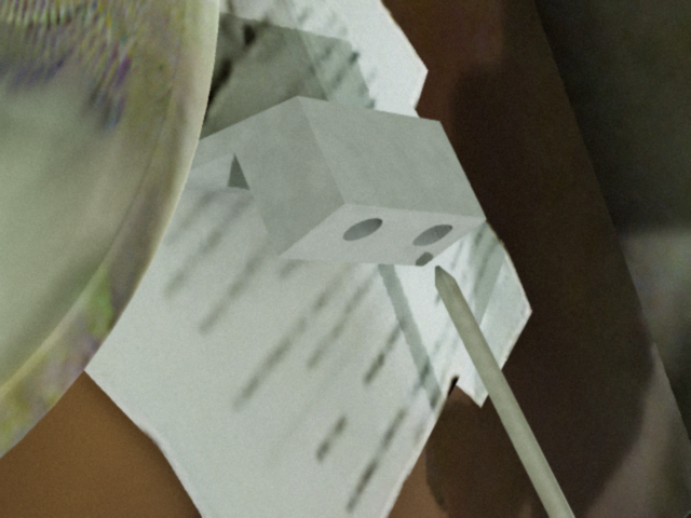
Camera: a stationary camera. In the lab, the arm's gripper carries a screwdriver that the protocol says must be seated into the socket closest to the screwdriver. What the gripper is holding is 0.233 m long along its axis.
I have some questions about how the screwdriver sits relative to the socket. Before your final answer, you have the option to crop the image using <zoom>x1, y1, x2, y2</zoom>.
<zoom>340, 190, 520, 370</zoom>
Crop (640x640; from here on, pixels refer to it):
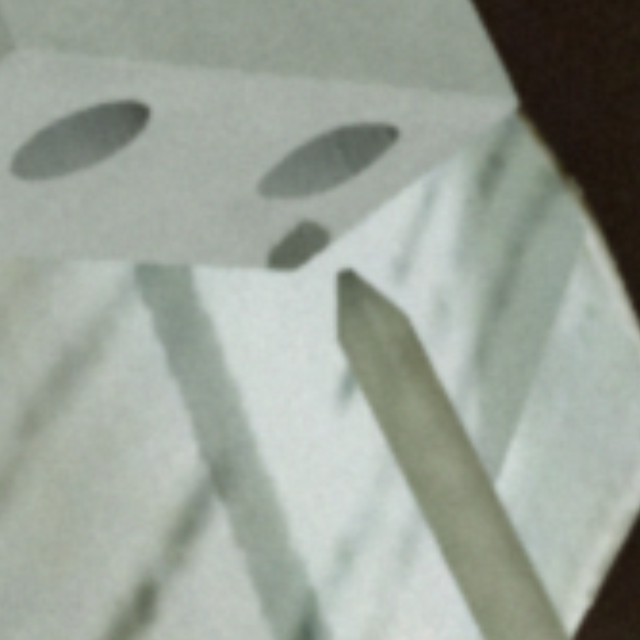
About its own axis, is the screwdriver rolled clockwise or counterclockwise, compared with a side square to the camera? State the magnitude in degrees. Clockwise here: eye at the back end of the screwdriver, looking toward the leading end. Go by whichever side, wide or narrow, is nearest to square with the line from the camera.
Counterclockwise, 32.4°
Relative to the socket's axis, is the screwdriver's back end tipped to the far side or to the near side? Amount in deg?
Near side, 0.5°
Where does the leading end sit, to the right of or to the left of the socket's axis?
Left
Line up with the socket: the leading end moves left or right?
Right
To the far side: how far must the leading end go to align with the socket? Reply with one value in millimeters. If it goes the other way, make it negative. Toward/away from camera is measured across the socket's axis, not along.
-3.6
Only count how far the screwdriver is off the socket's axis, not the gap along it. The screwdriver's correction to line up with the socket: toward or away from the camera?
Toward
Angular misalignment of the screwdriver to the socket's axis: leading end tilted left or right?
Left
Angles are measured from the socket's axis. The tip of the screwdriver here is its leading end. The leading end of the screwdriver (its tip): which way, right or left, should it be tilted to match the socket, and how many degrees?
Right, 1.7°
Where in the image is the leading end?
(343, 271)
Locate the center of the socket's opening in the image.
(327, 161)
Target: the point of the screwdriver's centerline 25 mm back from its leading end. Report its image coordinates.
(486, 556)
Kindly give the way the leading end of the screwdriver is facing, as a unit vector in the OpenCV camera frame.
[-0.40, -0.84, 0.37]
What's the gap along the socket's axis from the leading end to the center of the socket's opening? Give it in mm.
7.2 mm
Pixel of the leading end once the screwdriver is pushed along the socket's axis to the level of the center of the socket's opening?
(306, 189)
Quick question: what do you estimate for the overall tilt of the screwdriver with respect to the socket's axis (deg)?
1.7°
